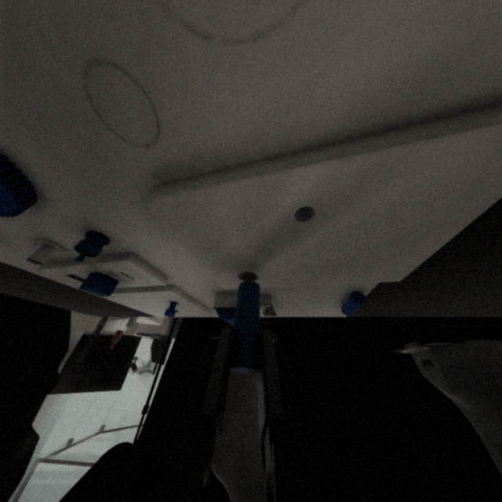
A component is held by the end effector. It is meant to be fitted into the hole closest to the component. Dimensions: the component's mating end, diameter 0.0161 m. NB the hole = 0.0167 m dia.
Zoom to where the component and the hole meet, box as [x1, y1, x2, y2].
[140, 190, 330, 380]
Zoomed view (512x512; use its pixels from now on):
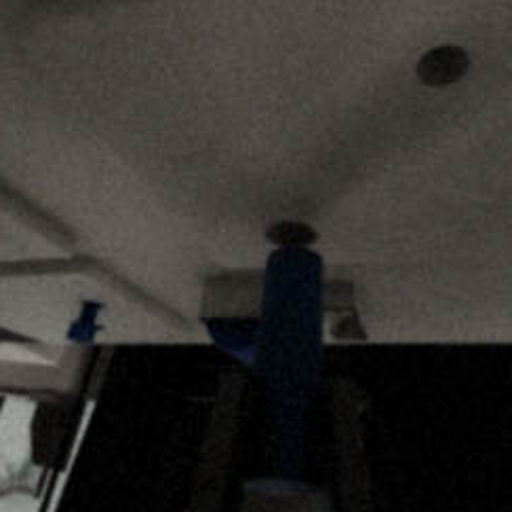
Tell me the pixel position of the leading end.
[294, 261]
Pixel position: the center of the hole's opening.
[290, 235]
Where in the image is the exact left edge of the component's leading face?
[266, 259]
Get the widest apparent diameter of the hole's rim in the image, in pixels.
53
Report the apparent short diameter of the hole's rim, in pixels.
25
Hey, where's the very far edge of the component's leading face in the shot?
[293, 277]
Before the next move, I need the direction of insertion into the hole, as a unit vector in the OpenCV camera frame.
[0.06, -0.80, 0.60]
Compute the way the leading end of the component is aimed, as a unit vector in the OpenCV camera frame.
[0.04, -0.67, 0.74]
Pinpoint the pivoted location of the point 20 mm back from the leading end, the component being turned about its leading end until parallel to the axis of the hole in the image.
[289, 337]
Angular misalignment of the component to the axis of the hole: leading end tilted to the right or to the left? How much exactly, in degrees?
0°
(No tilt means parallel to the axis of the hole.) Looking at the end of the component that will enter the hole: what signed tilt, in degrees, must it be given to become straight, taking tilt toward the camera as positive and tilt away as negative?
11°
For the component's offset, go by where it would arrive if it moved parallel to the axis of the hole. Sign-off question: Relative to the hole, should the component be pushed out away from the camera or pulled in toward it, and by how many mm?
Out away from the camera, 8.5 mm
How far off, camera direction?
8.5 mm too close to the camera.
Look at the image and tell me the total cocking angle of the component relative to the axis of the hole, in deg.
11
